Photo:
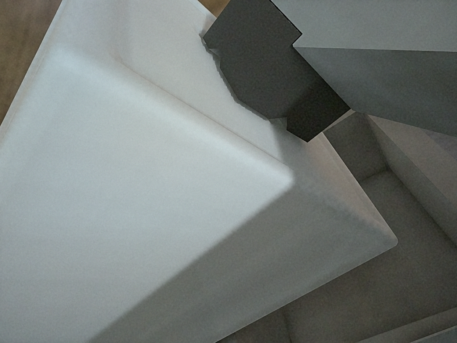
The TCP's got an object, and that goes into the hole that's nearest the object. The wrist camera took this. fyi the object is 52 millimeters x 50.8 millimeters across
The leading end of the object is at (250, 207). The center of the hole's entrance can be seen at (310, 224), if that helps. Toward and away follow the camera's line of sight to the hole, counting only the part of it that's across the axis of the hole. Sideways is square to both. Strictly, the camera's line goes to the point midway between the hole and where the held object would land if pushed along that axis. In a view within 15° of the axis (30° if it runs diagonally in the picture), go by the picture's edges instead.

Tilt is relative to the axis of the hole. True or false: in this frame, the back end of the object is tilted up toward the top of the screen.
False
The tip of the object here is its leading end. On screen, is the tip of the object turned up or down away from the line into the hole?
up
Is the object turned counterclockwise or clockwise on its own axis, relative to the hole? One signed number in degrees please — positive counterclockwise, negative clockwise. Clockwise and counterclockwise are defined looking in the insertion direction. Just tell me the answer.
0
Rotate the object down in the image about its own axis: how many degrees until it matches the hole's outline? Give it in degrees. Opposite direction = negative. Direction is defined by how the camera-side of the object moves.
0
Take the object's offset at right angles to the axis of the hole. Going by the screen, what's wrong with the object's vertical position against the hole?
It's low
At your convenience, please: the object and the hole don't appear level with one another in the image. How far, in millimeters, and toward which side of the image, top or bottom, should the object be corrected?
Toward the top, 7.3 mm
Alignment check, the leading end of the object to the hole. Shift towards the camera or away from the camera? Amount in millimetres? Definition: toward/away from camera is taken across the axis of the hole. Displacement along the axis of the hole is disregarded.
towards, 9.2 mm
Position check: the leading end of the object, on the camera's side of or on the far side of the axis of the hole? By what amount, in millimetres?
far side, 9.2 mm
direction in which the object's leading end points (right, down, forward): [0.70, 0.34, 0.62]
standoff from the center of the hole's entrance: 11.4 mm
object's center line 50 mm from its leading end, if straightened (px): (77, 64)
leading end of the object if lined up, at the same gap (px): (290, 204)
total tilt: 13°
